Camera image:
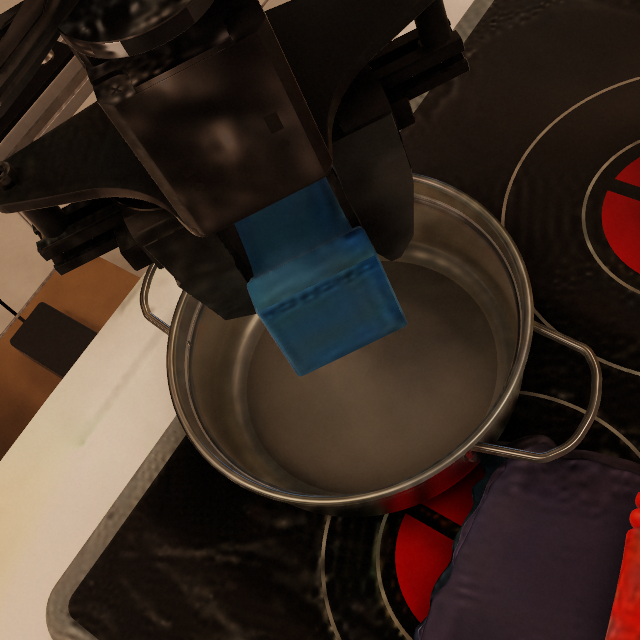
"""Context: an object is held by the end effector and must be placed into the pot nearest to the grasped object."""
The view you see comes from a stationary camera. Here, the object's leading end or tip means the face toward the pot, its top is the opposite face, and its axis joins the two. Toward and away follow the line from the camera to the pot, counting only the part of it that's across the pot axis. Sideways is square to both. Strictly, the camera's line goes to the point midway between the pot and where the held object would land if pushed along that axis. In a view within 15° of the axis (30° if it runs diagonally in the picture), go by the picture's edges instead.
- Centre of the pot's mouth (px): (340, 321)
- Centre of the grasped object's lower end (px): (315, 266)
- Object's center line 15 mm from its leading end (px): (296, 229)
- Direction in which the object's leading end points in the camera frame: [0.32, 0.56, 0.77]
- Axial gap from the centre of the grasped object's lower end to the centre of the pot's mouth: 13.2 mm
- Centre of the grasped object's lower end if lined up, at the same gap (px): (326, 297)
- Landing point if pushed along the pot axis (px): (329, 291)
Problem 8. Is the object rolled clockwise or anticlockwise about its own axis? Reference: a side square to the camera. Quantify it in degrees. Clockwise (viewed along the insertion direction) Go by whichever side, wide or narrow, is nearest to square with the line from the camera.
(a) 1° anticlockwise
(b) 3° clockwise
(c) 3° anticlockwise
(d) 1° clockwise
b
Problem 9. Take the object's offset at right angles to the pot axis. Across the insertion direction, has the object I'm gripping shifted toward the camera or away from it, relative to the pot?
It has shifted away from the camera.
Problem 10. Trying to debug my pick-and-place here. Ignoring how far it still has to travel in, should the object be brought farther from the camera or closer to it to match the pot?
Closer
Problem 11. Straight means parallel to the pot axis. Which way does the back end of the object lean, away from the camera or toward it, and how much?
Away from the camera, 6 degrees.
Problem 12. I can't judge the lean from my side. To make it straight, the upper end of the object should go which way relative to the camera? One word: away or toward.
toward
